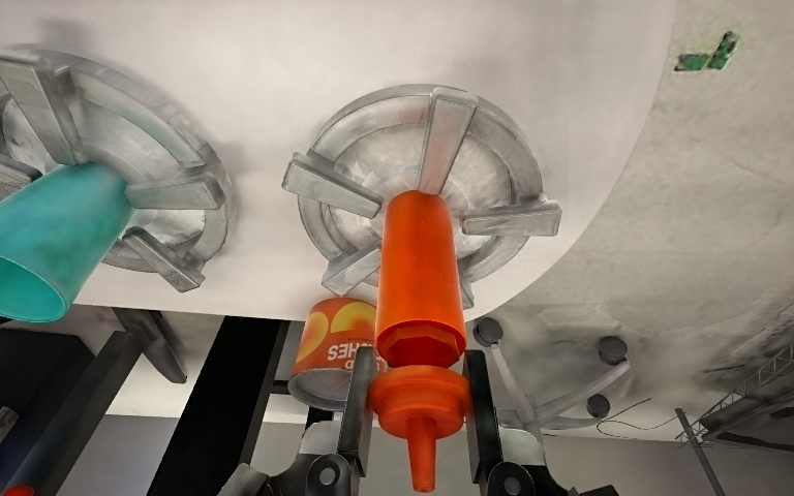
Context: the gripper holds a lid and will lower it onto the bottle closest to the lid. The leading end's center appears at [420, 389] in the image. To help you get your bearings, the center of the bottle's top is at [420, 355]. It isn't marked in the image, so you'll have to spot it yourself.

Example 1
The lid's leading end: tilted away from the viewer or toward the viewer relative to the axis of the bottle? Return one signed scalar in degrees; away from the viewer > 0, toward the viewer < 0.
-0.6
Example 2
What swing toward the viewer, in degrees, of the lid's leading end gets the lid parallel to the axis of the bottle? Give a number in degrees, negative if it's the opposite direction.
-0.6
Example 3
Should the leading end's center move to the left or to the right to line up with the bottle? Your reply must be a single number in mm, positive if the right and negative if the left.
+0.1
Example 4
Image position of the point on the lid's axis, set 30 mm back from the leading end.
[420, 489]
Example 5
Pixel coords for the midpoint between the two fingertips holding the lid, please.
[420, 361]
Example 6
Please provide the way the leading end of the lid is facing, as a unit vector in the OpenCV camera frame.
[0.04, -0.69, 0.72]
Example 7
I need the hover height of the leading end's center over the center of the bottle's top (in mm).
12.9 mm
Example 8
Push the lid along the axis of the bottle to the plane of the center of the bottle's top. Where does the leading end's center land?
[420, 356]
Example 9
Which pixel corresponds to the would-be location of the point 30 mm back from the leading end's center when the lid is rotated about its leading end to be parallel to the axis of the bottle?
[420, 488]
